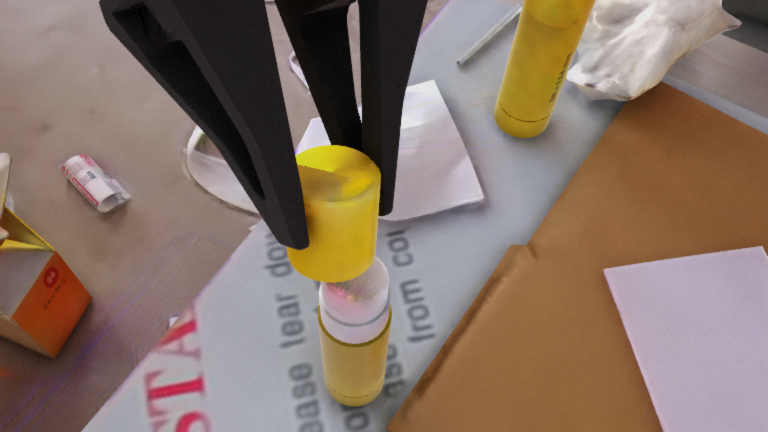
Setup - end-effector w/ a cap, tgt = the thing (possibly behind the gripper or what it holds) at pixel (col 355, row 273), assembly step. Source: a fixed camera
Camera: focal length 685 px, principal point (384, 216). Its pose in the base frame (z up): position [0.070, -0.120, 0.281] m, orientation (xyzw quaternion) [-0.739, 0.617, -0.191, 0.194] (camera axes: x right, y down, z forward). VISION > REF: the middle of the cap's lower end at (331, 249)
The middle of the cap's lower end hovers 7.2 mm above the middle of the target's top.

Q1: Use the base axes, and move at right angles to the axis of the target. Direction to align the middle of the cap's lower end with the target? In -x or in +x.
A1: -x
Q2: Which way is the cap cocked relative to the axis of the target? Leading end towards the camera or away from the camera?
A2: Towards
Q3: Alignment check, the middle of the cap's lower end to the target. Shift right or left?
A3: Right
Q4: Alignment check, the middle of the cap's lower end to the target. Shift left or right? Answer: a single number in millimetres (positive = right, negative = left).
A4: 6.9
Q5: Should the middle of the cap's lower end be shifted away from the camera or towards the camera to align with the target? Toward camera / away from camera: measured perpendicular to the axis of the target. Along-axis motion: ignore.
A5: Towards
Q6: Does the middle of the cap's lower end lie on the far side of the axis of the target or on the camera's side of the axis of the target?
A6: Far side
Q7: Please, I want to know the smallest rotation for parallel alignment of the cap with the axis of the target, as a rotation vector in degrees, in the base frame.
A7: [2, -16, 0]
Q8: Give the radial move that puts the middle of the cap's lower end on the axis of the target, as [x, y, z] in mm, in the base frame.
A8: [-2.7, -7.6, 0.0]
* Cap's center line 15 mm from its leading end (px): (331, 211)
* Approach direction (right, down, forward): [-0.04, 0.52, 0.85]
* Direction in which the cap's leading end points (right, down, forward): [-0.06, 0.74, 0.68]
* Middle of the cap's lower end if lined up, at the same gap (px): (355, 261)
